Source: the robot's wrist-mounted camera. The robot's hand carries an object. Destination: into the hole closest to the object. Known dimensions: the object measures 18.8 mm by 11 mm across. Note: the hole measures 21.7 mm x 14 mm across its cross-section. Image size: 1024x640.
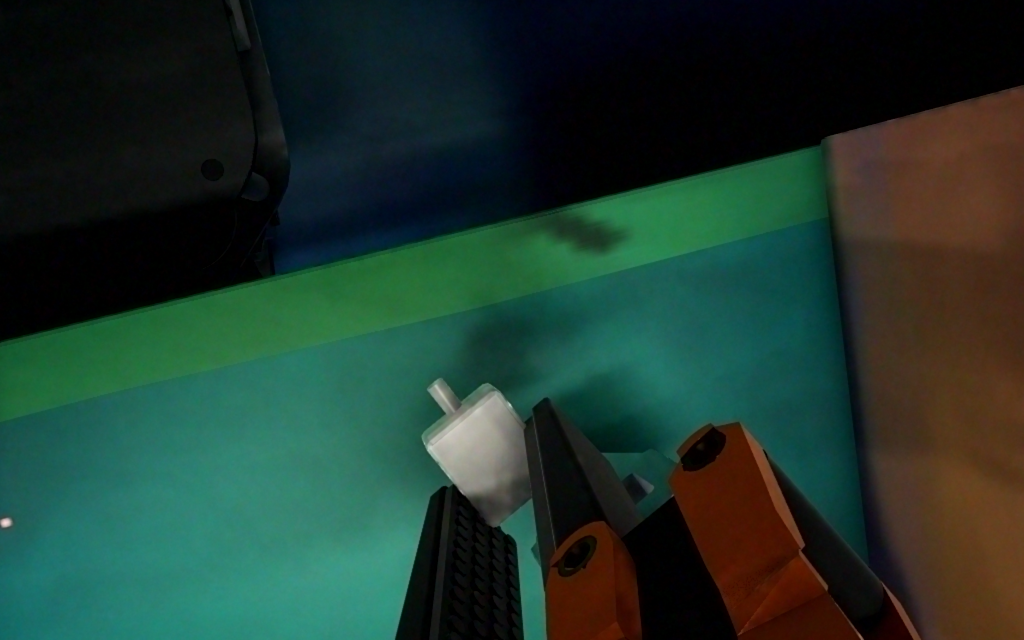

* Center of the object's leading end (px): [523, 495]
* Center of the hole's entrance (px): [605, 511]
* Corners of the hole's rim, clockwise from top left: [559, 533], [632, 471], [656, 487], [576, 554]
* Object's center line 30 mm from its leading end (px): [436, 386]
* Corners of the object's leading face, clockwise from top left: [483, 516], [550, 460], [564, 473], [493, 532]
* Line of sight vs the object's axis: 69.4 deg
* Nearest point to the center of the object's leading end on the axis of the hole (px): [565, 458]
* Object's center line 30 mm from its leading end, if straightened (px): [436, 385]
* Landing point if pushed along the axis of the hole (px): [564, 547]
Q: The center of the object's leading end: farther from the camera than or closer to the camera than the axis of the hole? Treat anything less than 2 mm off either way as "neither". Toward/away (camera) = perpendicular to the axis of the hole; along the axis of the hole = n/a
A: neither
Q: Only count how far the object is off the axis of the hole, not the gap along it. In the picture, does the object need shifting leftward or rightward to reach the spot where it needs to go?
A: It needs shifting rightward.
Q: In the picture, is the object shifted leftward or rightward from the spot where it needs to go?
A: It's shifted leftward.
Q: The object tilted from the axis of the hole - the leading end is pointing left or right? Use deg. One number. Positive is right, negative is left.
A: 0.3
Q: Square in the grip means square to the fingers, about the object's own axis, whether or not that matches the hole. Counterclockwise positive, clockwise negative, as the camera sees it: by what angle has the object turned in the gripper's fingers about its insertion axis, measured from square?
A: 14.1°
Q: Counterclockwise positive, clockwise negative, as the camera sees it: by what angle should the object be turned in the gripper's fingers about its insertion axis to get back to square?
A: -14.1°
